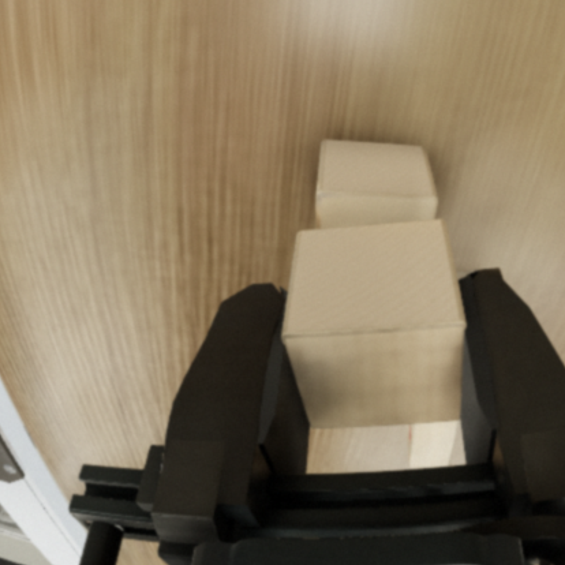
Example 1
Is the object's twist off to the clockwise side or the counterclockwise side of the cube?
counterclockwise
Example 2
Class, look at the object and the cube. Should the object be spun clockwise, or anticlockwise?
clockwise
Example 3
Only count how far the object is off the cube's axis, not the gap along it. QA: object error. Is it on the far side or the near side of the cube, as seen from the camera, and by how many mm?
Near side, 9.2 mm
